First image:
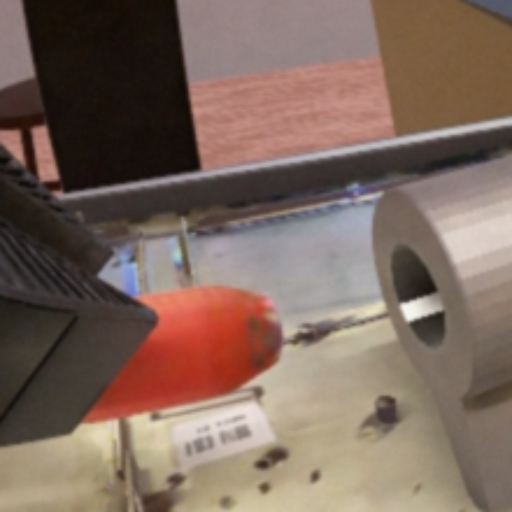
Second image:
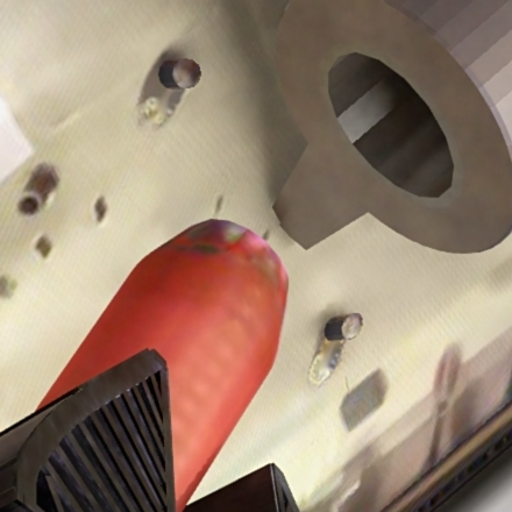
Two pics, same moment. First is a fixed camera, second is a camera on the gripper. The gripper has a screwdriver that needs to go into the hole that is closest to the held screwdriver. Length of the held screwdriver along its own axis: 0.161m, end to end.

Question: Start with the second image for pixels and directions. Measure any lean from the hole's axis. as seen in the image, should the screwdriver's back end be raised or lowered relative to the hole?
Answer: it should be raised.
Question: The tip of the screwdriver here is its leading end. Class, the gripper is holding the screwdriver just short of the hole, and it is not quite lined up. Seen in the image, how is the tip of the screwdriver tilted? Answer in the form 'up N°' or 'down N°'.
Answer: up 14°
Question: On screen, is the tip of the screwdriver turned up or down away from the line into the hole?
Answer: up
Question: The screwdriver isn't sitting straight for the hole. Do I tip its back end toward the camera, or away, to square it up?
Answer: Away
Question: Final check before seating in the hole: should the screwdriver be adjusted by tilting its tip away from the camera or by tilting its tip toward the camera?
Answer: It should be adjusted by tilting its tip 5° toward the camera.
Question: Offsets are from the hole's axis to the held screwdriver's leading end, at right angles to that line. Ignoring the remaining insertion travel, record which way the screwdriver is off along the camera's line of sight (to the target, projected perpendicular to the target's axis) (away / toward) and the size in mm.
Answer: Toward, 3.6 mm
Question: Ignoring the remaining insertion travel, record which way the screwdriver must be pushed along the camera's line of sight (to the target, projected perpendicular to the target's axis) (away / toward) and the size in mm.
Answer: Away, 3.6 mm
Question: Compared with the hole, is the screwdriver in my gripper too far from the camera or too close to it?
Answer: It's too close to the camera.
